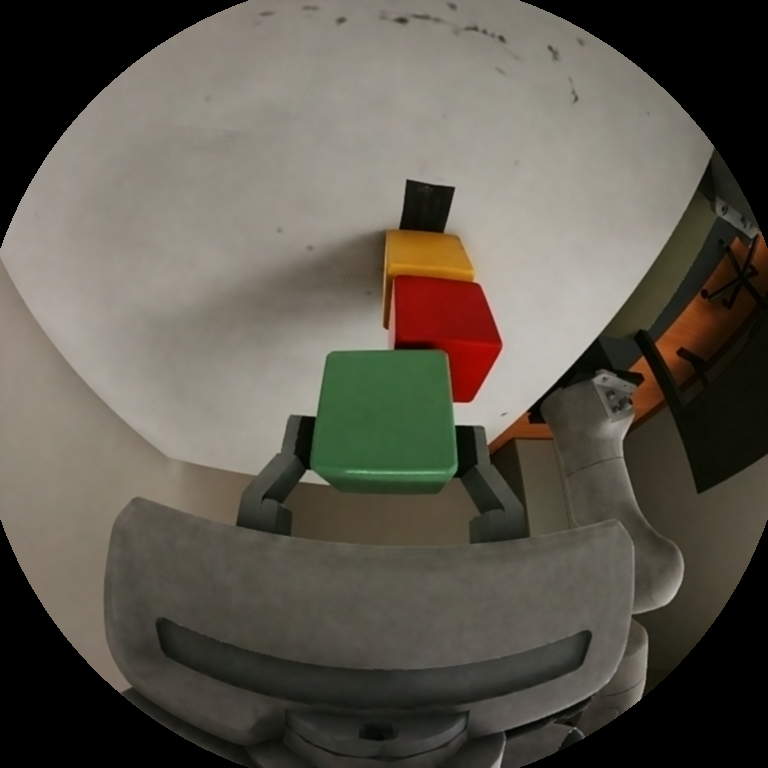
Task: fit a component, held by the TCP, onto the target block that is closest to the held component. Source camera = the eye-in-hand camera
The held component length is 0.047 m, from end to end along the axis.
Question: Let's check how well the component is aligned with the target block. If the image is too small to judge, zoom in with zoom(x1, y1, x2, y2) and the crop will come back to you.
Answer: zoom(150, 190, 550, 590)
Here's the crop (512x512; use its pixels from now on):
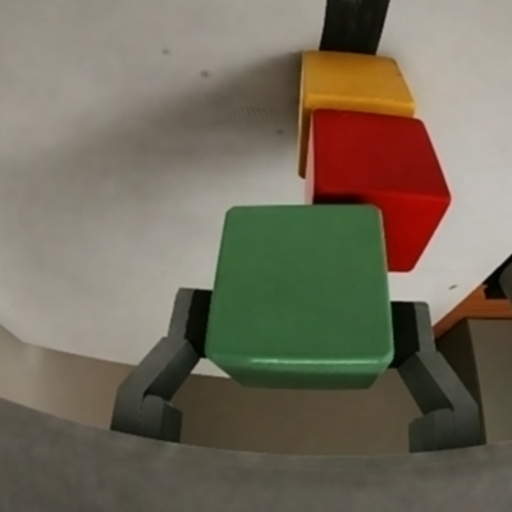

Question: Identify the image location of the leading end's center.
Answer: (305, 243)

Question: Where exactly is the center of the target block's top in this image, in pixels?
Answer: (372, 239)

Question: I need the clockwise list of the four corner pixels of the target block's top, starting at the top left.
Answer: (313, 189), (455, 199), (412, 274), (303, 270)

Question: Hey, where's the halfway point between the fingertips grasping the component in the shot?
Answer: (303, 300)

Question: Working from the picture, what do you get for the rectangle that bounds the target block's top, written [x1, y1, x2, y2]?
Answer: [303, 189, 455, 274]

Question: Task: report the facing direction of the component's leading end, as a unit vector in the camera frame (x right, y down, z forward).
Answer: [0.03, -0.86, 0.51]

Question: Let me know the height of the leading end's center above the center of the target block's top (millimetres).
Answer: 2.3

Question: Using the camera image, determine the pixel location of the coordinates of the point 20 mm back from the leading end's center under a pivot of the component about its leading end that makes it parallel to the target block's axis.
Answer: (305, 294)

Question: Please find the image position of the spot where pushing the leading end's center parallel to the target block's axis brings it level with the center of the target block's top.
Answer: (305, 238)

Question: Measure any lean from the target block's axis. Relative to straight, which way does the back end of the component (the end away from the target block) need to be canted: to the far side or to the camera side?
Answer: Camera side

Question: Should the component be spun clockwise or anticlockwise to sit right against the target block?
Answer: clockwise

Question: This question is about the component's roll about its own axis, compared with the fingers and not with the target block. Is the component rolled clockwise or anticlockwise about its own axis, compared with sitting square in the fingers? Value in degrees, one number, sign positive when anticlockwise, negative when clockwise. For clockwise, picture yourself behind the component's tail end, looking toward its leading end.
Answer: 7
